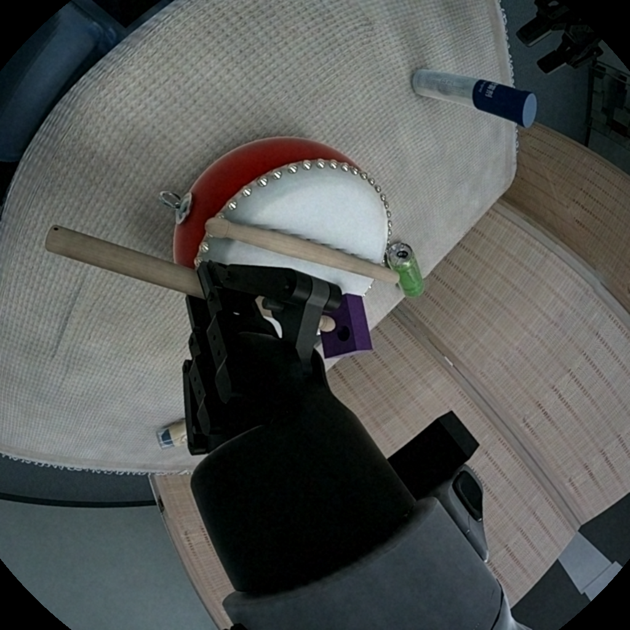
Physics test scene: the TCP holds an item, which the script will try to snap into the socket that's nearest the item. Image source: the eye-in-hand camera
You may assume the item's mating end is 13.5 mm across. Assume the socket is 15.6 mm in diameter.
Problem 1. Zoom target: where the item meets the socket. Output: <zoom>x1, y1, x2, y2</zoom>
<zoom>280, 270, 380, 370</zoom>
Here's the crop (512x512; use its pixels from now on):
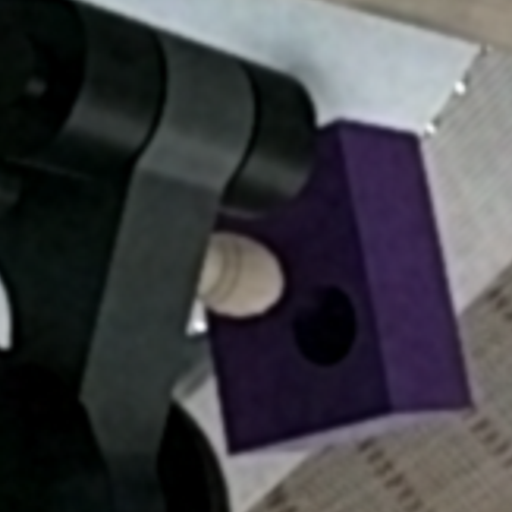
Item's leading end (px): (272, 287)
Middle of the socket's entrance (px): (324, 324)
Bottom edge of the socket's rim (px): (322, 366)
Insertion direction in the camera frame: [0.72, 0.06, 0.69]
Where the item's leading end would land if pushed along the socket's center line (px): (340, 290)

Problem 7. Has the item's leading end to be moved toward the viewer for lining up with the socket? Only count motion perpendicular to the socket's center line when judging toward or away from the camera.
No

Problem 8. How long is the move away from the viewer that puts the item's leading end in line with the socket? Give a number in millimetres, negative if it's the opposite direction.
3.8

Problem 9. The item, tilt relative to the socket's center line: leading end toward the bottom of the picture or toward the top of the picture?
Down

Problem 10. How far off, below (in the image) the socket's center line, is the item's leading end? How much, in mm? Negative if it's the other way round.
-6.6

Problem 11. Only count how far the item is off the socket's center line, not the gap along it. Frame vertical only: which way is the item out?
Toward the top
